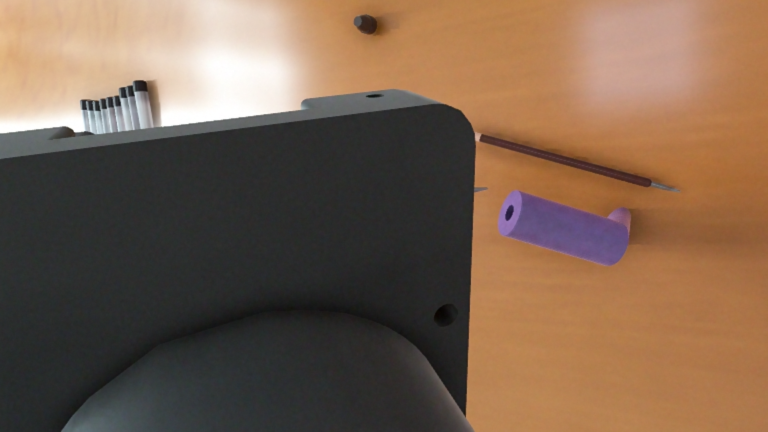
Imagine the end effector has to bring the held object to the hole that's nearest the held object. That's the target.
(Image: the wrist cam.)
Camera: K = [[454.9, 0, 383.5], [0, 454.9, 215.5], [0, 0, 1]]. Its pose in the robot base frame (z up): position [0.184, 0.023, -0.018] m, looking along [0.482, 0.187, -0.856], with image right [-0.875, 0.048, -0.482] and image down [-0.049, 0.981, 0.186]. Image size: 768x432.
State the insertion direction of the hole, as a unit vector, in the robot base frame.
[-0.77, 0.34, -0.54]
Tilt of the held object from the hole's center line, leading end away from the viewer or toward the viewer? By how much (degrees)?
5 degrees away
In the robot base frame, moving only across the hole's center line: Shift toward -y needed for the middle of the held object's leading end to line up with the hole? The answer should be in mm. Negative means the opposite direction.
-5.7
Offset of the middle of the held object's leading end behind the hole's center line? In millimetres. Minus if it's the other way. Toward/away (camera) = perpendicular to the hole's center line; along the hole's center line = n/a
8.0
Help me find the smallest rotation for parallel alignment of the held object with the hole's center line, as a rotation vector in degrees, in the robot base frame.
[14, 6, -17]
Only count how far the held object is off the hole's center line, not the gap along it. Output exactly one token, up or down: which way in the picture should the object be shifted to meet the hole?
down
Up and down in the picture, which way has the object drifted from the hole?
Up
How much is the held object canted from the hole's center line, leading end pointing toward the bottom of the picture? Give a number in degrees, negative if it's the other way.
-22
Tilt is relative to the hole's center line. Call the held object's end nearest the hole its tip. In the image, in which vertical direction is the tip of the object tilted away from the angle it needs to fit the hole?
Up
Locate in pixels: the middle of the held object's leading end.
(488, 188)
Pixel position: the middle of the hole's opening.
(509, 212)
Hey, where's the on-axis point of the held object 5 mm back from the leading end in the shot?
(475, 189)
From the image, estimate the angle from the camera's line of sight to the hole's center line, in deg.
67
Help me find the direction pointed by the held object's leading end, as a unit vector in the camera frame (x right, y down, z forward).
[0.98, -0.12, 0.19]
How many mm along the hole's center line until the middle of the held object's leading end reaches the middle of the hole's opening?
7.4 mm
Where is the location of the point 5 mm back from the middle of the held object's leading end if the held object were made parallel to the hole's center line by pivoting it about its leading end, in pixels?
(476, 184)
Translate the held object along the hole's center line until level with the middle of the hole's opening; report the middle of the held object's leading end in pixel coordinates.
(506, 193)
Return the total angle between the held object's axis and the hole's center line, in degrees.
23
